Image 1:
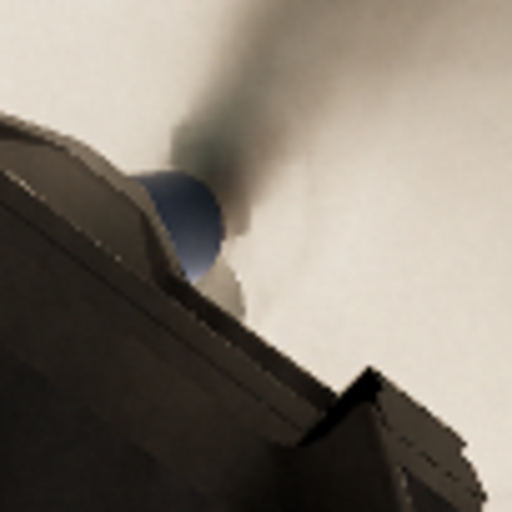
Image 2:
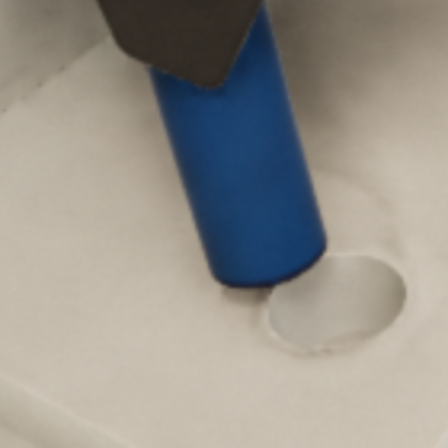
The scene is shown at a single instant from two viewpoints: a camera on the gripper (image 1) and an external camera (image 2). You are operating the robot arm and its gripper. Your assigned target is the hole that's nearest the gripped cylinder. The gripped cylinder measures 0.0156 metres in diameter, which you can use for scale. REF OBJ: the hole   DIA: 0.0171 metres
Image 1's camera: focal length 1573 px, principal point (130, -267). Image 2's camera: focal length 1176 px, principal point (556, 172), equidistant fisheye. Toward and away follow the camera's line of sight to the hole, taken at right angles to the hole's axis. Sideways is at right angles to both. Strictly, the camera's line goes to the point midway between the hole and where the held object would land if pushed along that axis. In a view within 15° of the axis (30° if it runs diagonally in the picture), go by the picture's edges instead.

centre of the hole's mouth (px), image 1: (188, 302)
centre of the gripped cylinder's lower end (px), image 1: (173, 228)
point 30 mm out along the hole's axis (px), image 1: (82, 361)
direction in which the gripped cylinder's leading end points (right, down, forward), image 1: [0.41, 0.22, 0.89]
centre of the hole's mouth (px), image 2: (336, 299)
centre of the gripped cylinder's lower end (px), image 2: (269, 256)
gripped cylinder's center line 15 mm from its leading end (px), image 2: (238, 152)
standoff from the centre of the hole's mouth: 2.5 mm
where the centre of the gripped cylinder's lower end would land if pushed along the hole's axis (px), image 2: (273, 271)
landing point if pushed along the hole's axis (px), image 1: (181, 224)

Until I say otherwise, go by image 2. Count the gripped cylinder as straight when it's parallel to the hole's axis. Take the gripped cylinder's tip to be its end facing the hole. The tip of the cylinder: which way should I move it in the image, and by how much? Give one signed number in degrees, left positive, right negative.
2°

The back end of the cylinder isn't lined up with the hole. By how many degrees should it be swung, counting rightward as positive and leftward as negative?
+2°

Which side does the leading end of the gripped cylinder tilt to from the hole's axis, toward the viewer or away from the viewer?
toward

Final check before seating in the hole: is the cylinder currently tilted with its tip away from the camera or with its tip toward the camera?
It is tilted with its tip 9° toward the camera.

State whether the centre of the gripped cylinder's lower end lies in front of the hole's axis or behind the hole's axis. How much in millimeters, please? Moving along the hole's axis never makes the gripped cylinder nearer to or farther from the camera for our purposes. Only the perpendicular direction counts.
behind, 8.2 mm

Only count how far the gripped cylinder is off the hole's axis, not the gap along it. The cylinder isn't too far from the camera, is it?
Yes, it is.

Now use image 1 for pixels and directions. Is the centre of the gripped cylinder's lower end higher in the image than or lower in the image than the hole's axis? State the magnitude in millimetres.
higher, 9.8 mm
